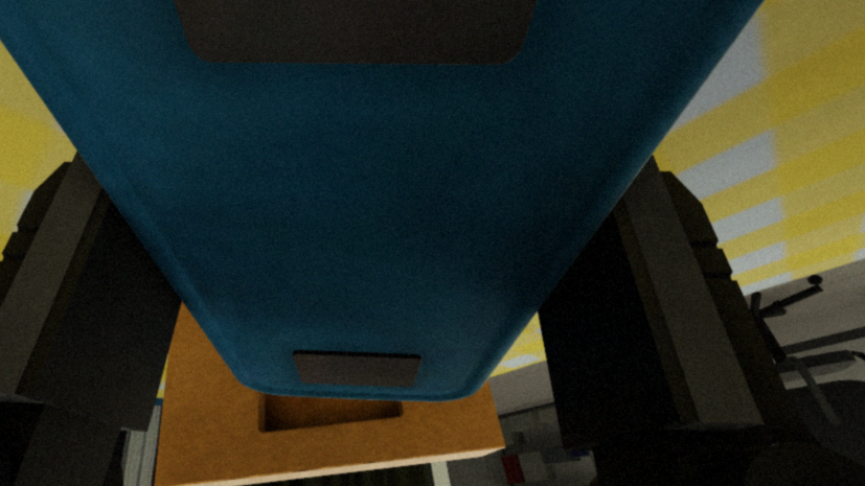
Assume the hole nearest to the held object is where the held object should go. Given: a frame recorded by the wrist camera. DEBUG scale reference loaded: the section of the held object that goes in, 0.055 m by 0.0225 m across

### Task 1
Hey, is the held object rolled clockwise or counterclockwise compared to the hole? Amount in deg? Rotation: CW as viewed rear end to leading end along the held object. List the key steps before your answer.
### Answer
Across its leading end, its midline runs from (275, 354) to (443, 361)
Matched to the hole, that would run from (274, 366) to (441, 349)
So it's rolled about 9° clockwise
Answer: Clockwise, 9°
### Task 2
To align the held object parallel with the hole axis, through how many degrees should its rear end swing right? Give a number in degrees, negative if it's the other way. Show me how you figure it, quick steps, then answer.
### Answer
Leading end at (358, 357)
50 mm back along its center line: (358, 229)
If it were straight, that would be at (360, 253)
The difference has a component of 1.5 px left
At about 6.55 px/mm, that's 1.5 / 6.55 = 0.2 mm
Its rear end leans asin(0.2 / 50) = 0° that way
Answer: 0
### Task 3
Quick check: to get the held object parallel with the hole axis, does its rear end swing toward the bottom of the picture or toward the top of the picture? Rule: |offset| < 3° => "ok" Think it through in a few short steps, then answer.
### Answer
Leading end at (358, 357)
50 mm back along its center line: (358, 229)
If it were straight, that would be at (360, 253)
The difference has a component of 25.3 px toward the top of the picture
At about 5.45 px/mm, that's 25.3 / 5.45 = 4.6 mm
Its rear end leans asin(4.6 / 50) = 5° that way, so its leading end points toward the bottom of the picture
Answer: Down
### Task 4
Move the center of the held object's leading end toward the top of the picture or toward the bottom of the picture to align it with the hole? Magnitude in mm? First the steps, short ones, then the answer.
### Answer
Leading end at (358, 357), hole at (329, 393)
Gap along the axis ≈ 63.7 mm
Pushed straight in, it lands at (357, 408)
Its miss has a component of 15.2 px toward the bottom of the picture
Scale that way ≈ 2.56 px/mm
Offset = 15.2 / 2.56 = 5.9 mm
Answer: Up, 5.9 mm
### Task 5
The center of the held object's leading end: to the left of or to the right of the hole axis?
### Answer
Right
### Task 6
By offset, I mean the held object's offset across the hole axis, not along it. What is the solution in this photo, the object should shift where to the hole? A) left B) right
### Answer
A
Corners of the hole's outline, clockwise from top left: (258, 371), (394, 356), (404, 416), (258, 433)
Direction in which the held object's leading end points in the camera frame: [0.02, 0.55, 0.83]
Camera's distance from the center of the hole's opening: 17.1 cm
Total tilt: 5°
